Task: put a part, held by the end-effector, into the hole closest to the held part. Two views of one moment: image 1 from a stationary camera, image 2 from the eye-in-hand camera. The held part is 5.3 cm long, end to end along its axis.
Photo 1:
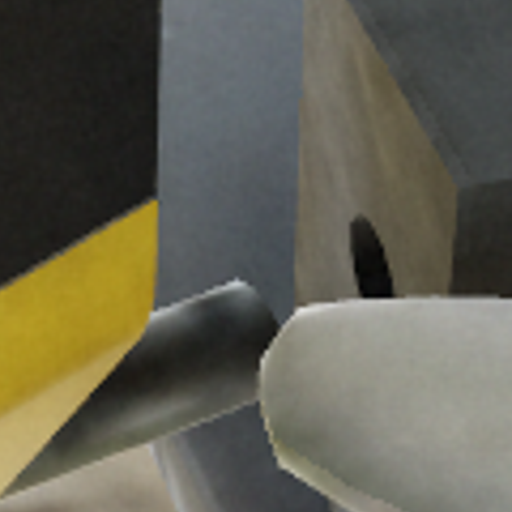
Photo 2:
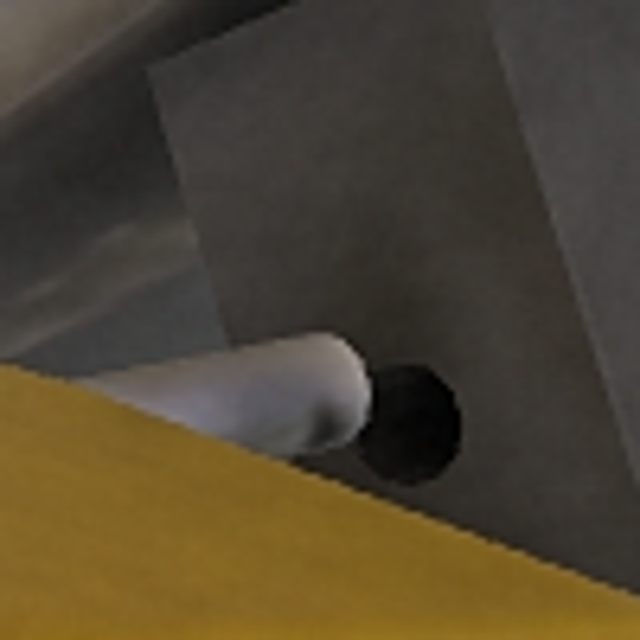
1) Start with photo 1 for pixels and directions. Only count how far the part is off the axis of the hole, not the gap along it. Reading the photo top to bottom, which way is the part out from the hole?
Toward the bottom
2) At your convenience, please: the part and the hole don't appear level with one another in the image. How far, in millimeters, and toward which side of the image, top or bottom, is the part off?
Toward the bottom, 2 mm
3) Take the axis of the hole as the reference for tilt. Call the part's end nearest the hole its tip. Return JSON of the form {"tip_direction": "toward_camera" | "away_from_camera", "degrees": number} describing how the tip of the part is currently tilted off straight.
{"tip_direction": "away_from_camera", "degrees": 9}
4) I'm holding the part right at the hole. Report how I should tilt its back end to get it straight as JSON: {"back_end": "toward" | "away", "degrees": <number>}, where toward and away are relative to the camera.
{"back_end": "away", "degrees": 9}
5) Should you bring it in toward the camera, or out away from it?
In toward the camera
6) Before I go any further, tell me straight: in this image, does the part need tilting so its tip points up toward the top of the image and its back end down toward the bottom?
No
